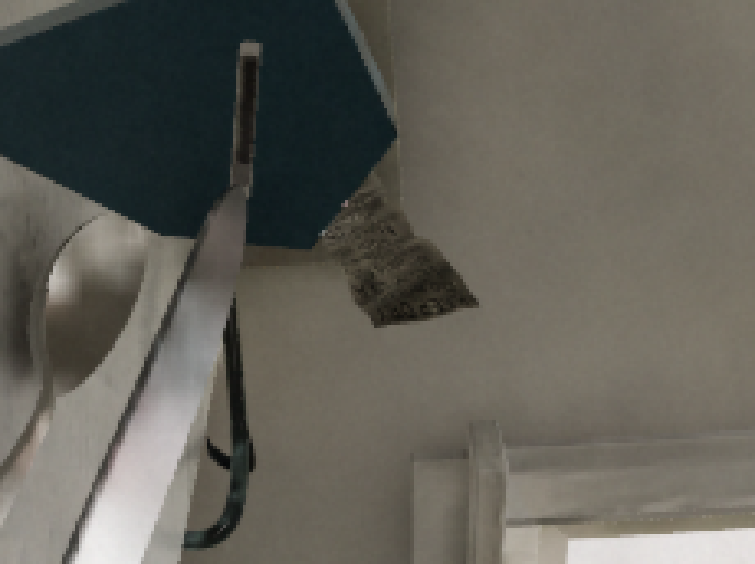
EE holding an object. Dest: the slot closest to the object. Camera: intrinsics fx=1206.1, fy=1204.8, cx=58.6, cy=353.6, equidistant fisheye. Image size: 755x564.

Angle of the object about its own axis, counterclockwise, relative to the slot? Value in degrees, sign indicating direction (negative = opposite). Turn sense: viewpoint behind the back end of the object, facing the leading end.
+3
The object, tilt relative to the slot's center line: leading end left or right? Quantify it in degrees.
Right, 6°
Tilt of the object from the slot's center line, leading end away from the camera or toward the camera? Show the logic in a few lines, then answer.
If it were straight, the object would be seen about 21° from end-on
It's seen about 43° from end-on
Its back end leans 43 - 21 = 22° away from the camera, so its leading end points toward the camera
Answer: Toward
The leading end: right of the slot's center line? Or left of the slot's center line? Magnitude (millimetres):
Right, 2.3 mm
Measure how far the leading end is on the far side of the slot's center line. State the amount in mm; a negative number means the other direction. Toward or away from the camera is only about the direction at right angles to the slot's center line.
+2.6
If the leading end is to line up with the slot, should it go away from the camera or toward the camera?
Toward
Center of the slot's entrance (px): (245, 121)
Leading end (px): (244, 202)
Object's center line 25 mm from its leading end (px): (195, 330)
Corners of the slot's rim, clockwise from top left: (240, 54), (258, 55), (248, 187), (231, 186)
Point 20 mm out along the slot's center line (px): (236, 160)
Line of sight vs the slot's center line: 17°
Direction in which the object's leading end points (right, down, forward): [0.34, -0.73, 0.59]
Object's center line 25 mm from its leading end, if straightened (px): (230, 274)
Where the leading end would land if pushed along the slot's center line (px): (255, 139)
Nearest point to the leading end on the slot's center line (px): (231, 182)
